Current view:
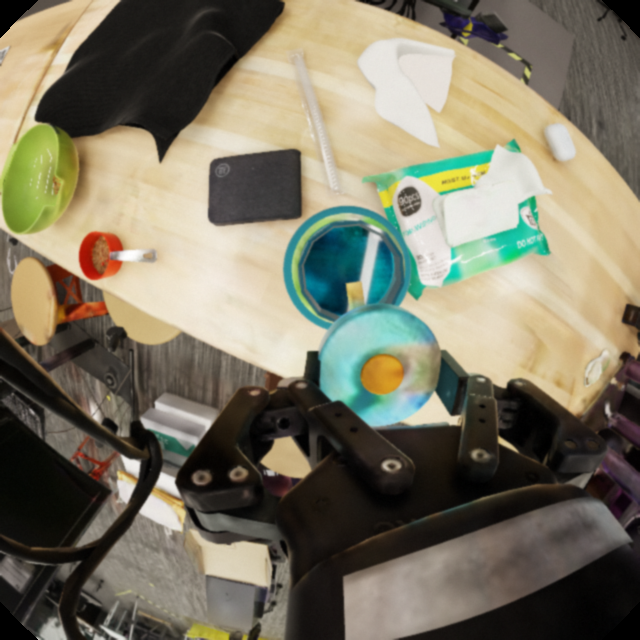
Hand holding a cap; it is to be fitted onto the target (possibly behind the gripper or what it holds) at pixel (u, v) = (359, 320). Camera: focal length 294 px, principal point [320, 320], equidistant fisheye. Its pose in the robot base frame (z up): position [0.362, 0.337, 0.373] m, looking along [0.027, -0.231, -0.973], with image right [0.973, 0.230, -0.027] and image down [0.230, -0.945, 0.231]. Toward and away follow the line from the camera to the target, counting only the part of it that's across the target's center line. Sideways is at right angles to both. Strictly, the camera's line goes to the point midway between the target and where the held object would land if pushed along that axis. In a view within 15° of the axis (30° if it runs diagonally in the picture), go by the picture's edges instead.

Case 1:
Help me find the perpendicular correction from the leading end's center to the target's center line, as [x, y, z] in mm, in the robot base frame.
[-15.1, 19.9, 0.0]
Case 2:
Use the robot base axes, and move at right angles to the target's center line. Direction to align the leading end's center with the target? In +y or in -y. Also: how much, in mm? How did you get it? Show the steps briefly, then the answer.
Move right ≈ 0.3 mm, along [0.79, 0.62, 0.00]
Move away from the camera ≈ -25.0 mm, along [0.62, -0.79, 0.00]
y: 0.3 × 0.62 + -25.0 × -0.79 = 19.9 mm
Final answer: +y, 19.9 mm
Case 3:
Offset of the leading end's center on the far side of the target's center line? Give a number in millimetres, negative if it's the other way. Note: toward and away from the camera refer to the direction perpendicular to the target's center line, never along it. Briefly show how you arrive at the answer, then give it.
Leading end at [376, 362], target at [359, 320]
Gap along the axis ≈ 6.5 mm
Pushed straight on, it lands at [375, 358]
Its miss has a component of 40.6 px away from the camera
Scale that way ≈ 1.62 px/mm
Offset = 40.6 / 1.62 = 25.1 mm
Final answer: 25.1
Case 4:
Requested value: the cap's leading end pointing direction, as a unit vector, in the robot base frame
[-0.02, -0.02, -1.00]
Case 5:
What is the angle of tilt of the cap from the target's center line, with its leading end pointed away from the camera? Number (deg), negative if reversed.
1
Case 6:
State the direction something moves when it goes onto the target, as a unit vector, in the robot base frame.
[0.00, 0.00, -1.00]
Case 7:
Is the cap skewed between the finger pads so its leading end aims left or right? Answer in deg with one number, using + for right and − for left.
0
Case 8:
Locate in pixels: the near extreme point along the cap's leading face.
[353, 308]
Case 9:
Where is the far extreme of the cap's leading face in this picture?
[396, 409]
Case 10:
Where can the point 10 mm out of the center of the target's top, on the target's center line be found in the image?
[361, 325]
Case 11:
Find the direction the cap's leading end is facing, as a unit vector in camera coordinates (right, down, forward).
[0.01, -0.21, 0.98]
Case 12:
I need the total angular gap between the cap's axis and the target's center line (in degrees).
2°
